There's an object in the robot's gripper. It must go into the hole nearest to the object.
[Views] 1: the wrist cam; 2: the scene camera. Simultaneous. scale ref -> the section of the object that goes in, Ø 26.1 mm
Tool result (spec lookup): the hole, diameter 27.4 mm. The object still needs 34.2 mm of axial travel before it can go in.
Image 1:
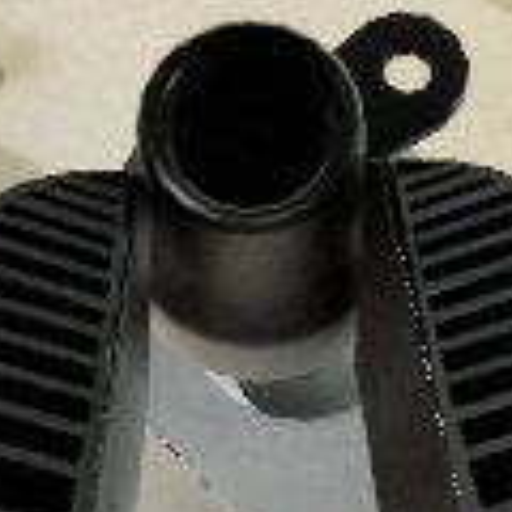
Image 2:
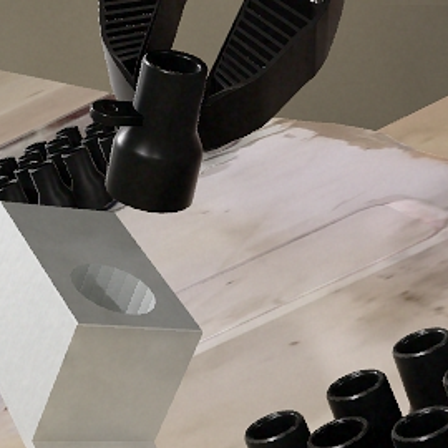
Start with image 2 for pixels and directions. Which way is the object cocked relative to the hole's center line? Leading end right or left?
right
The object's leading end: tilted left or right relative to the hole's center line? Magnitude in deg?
9° right
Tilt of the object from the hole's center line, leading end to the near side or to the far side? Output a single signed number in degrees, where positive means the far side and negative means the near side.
3
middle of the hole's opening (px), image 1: [304, 297]
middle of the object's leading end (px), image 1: [260, 249]
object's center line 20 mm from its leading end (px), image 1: [255, 194]
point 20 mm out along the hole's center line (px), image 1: [275, 270]
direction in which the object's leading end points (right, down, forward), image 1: [-0.01, 0.34, 0.94]
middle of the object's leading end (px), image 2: [149, 191]
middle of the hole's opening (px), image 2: [113, 288]
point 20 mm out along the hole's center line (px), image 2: [135, 233]
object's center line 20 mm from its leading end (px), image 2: [162, 130]
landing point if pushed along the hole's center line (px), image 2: [111, 287]
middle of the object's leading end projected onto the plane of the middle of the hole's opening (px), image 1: [310, 298]
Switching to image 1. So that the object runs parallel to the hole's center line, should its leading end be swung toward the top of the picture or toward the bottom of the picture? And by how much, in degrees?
5° up
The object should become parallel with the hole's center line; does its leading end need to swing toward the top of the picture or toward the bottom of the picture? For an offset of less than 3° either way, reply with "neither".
up
